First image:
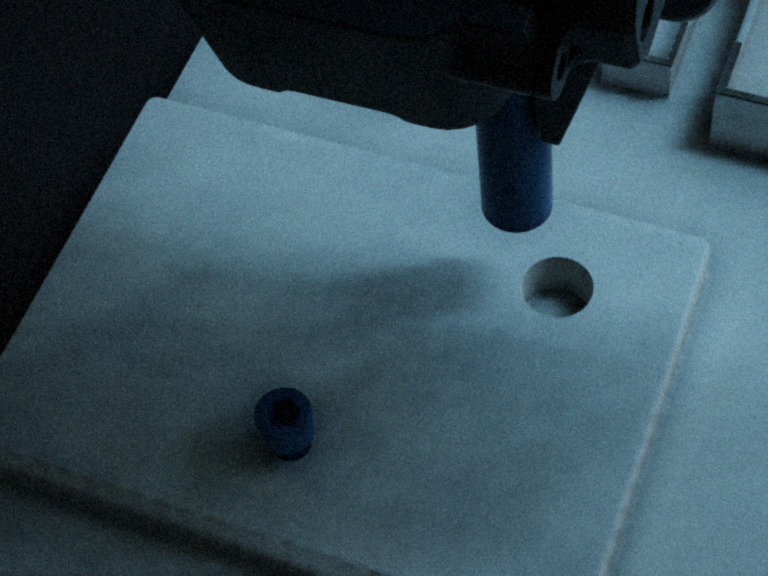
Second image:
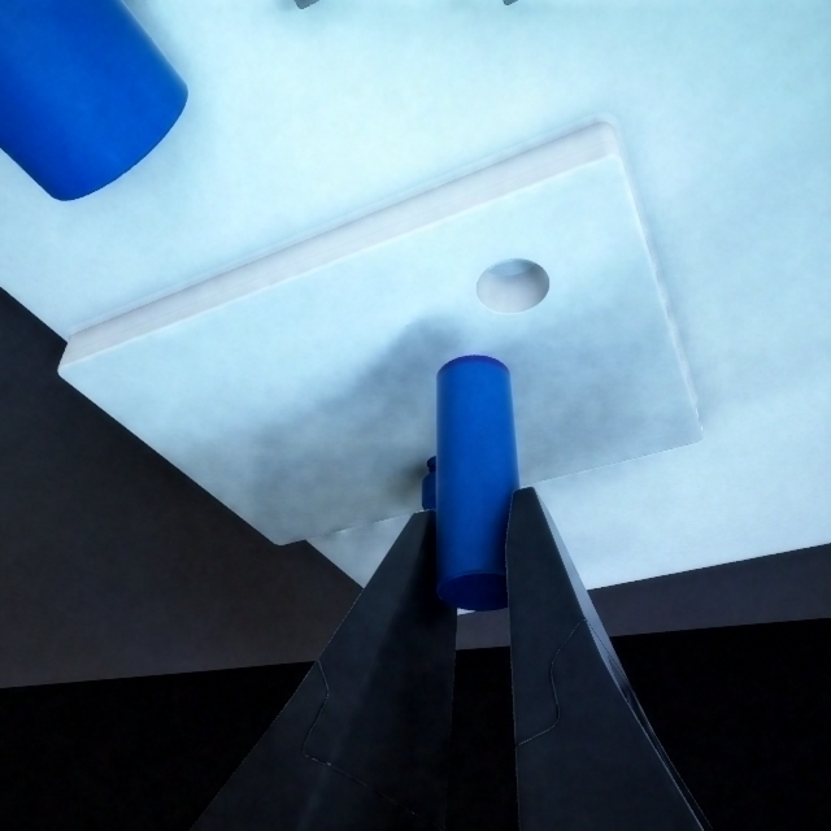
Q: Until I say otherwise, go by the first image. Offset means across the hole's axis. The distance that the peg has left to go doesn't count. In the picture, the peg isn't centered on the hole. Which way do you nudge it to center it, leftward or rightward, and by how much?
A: Rightward, 9 mm

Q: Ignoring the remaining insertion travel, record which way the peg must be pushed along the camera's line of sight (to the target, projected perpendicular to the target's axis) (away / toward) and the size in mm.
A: Toward, 5 mm
